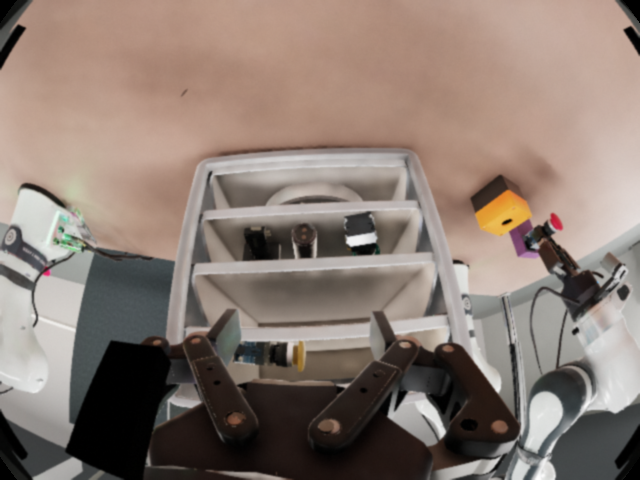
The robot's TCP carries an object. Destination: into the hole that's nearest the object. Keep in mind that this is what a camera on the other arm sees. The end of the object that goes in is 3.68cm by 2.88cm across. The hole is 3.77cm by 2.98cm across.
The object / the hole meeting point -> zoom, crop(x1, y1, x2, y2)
crop(490, 180, 590, 280)
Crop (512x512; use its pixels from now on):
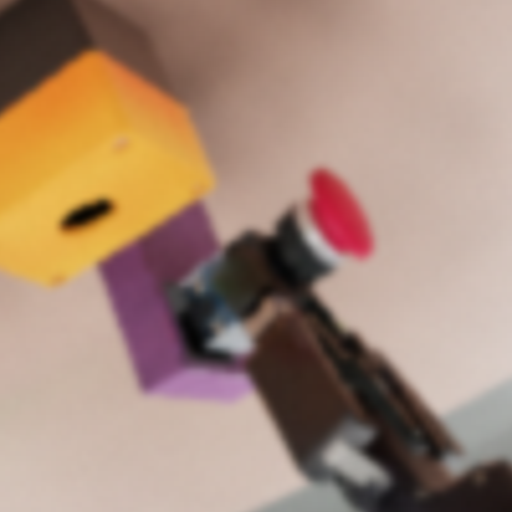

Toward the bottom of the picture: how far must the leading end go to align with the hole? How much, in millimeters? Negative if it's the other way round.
-1.5

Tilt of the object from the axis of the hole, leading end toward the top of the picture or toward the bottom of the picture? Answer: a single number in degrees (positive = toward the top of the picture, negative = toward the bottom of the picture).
-5

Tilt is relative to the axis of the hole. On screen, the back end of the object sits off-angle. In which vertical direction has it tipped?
Up

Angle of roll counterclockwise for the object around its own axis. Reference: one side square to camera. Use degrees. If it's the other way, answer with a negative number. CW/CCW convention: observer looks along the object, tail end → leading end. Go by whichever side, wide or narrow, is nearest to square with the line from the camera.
-21

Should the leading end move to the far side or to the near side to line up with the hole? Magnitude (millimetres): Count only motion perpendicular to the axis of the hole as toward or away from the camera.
Can't tell exactly from this view: somewhere between 14.0 mm to the near side and 8.0 mm to the far side. I'd look again from closer, or from another side.
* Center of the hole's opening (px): [200, 323]
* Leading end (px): [208, 322]
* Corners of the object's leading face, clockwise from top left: [175, 287], [213, 296], [240, 357], [203, 351]
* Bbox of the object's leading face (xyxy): [175, 287, 240, 357]
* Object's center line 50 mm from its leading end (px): [297, 251]
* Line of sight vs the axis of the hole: 66°
